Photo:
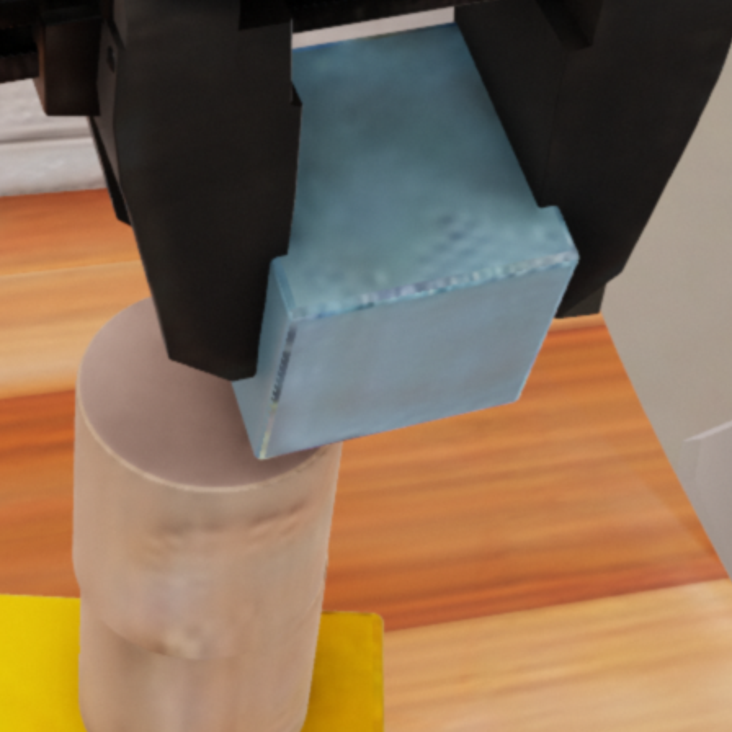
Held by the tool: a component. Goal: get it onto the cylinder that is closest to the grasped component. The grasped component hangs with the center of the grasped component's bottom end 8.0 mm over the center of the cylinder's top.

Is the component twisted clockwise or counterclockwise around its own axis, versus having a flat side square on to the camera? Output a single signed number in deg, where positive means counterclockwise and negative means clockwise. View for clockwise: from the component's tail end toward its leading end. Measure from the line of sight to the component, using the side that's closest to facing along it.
29.9
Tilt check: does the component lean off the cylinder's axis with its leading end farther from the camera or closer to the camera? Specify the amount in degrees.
10.9 degrees farther
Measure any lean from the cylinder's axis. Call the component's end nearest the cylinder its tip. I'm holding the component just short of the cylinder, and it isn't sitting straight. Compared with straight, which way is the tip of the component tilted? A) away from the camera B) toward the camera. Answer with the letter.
A
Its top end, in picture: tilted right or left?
right
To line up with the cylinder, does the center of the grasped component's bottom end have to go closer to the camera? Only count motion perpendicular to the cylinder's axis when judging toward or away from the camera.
Yes
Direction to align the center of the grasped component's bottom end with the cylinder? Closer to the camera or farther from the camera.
Closer
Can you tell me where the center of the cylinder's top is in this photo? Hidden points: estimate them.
(213, 382)
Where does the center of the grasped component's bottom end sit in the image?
(346, 312)
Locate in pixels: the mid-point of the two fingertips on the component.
(362, 262)
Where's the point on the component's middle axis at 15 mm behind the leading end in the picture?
(367, 234)
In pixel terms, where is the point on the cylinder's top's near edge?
(198, 490)
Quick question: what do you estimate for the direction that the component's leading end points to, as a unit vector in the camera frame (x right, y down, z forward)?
[-0.15, 0.59, 0.80]
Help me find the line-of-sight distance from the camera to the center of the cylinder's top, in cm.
24.3 cm
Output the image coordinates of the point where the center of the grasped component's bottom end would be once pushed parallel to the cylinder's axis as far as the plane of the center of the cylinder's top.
(339, 362)
